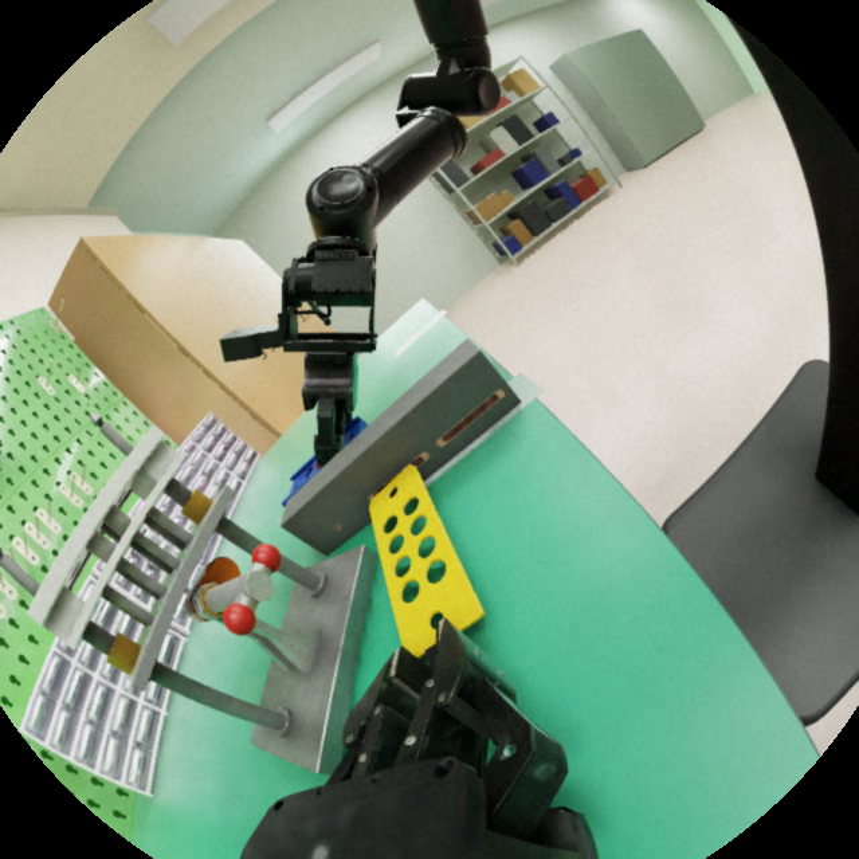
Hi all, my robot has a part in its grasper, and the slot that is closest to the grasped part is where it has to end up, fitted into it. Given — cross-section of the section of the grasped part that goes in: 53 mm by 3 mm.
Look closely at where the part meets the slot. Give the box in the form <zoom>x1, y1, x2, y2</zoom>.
<zoom>280, 400, 540, 660</zoom>
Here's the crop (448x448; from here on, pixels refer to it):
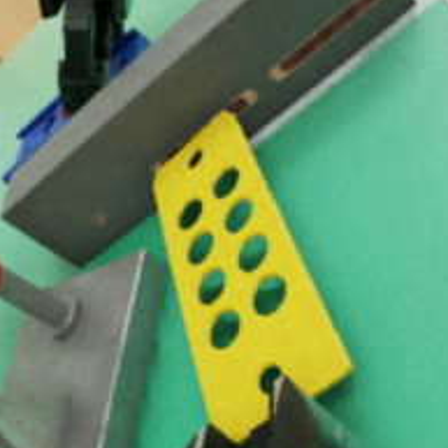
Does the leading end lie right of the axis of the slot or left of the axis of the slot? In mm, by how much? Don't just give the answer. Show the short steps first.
Leading end at (190, 143), slot at (203, 134)
Gap along the axis ≈ 9.6 mm
Pushed straight in, it lands at (189, 131)
Its miss has a component of 13.4 px left
Scale that way ≈ 2.05 px/mm
Offset = 13.4 / 2.05 = 6.5 mm
So: 6.5 mm left
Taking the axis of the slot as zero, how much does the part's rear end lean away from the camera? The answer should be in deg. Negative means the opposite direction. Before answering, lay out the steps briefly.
Leading end at (190, 143)
50 mm back along its center line: (212, 211)
If it were straight, that would be at (196, 214)
The difference has a component of 1.4 px toward the camera
At about 1.78 px/mm, that's 1.4 / 1.78 = 0.8 mm
Its rear end leans asin(0.8 / 50) = 1° that way, so its leading end points away from the camera
So: -1
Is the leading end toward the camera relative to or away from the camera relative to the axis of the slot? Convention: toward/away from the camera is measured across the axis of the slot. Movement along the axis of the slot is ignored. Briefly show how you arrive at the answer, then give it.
Leading end at (190, 143), slot at (203, 134)
Gap along the axis ≈ 9.6 mm
Pushed straight in, it lands at (189, 131)
Its miss has a component of 4.3 px toward the camera
Scale that way ≈ 1.66 px/mm
Offset = 4.3 / 1.66 = 2.6 mm
So: toward
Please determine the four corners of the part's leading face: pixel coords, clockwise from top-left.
(154, 172), (223, 108), (227, 112), (159, 175)
